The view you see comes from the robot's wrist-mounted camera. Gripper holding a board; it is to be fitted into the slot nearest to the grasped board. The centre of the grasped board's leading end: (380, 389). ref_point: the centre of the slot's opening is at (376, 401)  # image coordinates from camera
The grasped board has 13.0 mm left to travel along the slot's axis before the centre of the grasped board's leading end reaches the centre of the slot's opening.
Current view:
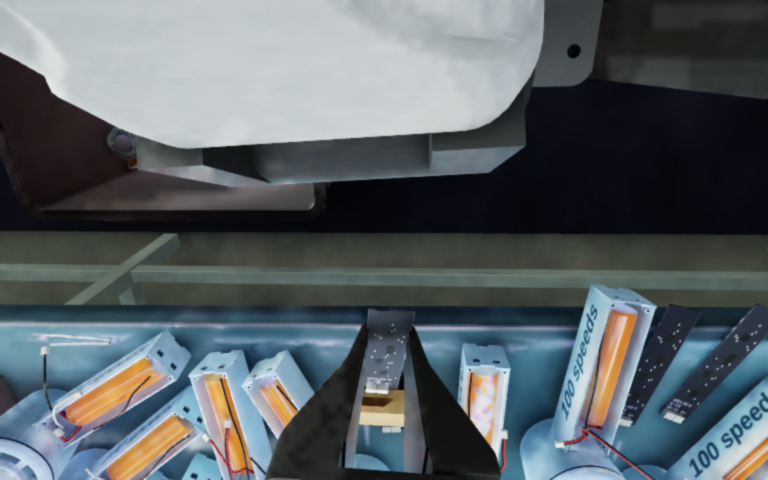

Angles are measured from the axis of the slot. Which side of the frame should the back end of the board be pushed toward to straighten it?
Left

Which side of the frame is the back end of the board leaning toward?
Right

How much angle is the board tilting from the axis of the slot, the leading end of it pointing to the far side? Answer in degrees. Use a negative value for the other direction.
1

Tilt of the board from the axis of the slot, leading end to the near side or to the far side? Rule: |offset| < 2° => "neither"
neither

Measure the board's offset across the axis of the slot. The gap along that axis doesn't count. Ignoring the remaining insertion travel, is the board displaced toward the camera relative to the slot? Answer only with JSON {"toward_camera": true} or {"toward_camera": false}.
{"toward_camera": false}

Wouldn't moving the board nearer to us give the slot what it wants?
Yes

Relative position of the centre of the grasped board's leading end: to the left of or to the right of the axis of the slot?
right

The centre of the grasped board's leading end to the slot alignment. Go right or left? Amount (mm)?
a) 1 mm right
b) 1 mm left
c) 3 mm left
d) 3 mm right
c
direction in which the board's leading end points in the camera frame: [-0.06, 0.61, 0.79]
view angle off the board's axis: 19°
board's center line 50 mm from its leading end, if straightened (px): (377, 354)
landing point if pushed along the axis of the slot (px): (381, 397)
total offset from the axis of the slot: 4 mm
